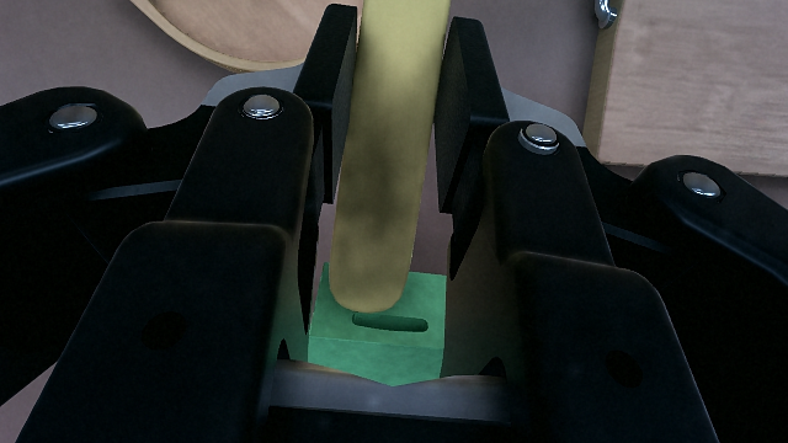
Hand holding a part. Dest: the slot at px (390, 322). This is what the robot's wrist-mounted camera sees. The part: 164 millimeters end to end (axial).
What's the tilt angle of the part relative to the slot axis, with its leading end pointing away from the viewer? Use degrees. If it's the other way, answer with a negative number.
-5.8
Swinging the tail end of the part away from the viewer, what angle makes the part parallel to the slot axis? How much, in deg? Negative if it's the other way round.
-5.8
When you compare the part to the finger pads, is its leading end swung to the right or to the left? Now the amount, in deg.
Left, 1.3°
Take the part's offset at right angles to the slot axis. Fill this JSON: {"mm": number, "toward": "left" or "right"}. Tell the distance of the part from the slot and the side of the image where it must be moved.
{"mm": 9.6, "toward": "right"}
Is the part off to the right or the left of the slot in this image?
The left
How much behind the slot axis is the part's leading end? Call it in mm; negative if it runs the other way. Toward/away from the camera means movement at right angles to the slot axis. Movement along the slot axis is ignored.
+2.0
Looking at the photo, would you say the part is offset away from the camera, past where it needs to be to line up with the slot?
Yes
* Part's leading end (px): (363, 310)
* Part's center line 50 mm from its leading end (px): (382, 179)
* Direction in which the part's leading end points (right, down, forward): [-0.15, 0.81, 0.57]
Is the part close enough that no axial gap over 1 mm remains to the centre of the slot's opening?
Yes
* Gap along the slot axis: 0.9 mm
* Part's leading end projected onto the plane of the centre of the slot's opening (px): (363, 312)
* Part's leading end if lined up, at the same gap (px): (390, 321)
